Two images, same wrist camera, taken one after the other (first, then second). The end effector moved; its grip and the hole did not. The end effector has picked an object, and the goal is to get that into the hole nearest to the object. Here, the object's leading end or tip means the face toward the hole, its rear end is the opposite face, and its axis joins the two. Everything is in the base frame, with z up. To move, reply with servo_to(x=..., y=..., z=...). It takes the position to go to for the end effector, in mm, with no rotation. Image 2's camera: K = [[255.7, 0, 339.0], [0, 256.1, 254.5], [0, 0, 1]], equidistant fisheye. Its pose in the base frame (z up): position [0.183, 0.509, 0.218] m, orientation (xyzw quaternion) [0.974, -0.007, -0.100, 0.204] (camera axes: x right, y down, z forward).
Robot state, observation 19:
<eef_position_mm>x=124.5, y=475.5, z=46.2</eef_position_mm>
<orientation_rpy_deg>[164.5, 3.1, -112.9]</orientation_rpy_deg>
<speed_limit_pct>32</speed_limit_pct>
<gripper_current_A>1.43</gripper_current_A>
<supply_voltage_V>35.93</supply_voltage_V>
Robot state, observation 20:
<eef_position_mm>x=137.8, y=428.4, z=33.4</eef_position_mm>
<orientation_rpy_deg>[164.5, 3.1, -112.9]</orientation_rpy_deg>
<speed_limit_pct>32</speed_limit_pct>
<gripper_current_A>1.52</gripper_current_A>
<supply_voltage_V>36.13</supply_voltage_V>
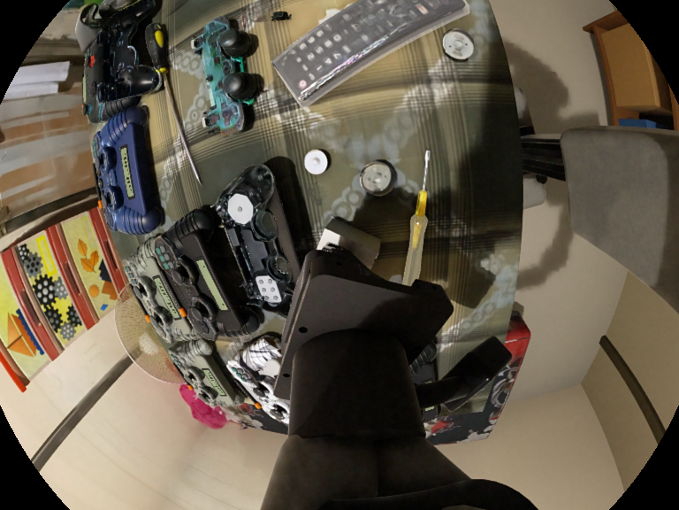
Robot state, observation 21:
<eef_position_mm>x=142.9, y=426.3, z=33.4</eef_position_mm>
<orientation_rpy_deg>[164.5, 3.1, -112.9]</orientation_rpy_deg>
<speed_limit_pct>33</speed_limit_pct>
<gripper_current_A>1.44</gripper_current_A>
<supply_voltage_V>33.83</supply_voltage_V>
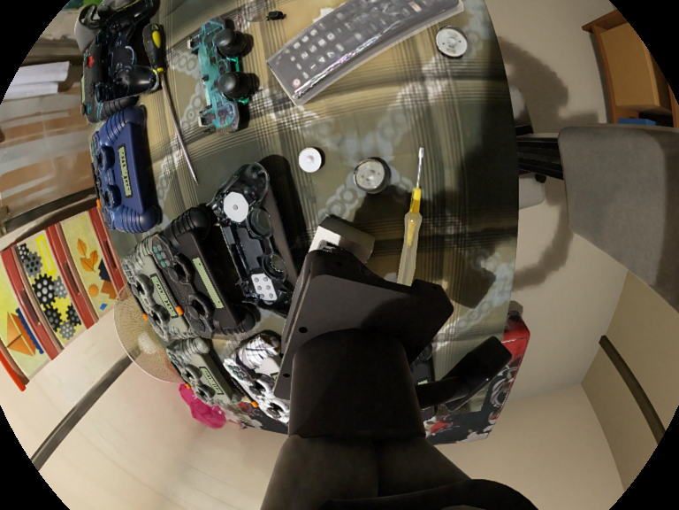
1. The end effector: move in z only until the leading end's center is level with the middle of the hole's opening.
servo_to(x=142.9, y=426.3, z=33.0)

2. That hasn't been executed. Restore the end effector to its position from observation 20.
servo_to(x=137.8, y=428.4, z=33.4)
